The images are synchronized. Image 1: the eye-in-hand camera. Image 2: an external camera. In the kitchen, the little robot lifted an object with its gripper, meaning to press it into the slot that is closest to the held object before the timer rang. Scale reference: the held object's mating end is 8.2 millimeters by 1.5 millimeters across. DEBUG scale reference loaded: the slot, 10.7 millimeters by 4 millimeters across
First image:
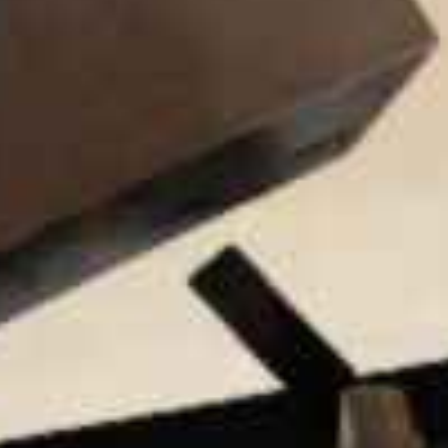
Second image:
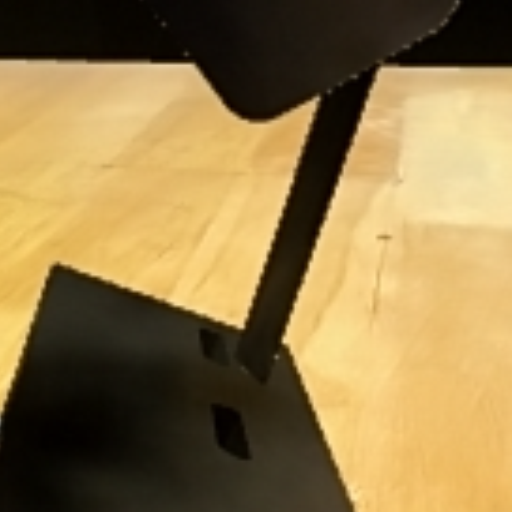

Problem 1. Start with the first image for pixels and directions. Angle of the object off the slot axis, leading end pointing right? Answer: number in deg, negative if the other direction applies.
-14
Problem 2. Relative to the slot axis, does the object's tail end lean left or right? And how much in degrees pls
14° right
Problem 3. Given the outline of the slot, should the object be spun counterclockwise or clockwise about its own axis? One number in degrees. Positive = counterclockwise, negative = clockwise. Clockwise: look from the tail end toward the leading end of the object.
-12
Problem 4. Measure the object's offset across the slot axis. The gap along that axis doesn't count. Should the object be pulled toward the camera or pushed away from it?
pushed
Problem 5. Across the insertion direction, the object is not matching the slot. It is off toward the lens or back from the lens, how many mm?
Toward the lens, 1.1 mm.
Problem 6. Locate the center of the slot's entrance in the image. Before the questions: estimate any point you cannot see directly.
(176, 214)
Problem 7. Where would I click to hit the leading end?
(207, 260)
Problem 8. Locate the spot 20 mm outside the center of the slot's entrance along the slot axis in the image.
(254, 349)
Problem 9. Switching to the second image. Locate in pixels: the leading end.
(247, 373)
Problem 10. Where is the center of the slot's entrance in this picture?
(230, 430)
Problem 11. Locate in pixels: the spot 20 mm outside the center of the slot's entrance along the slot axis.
(311, 272)
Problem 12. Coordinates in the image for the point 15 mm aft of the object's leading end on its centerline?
(292, 237)
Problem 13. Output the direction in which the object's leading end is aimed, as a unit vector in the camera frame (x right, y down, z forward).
[-0.28, 0.93, 0.24]
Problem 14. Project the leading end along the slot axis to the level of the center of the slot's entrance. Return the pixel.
(220, 427)
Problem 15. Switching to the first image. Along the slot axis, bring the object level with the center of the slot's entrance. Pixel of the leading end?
(178, 211)
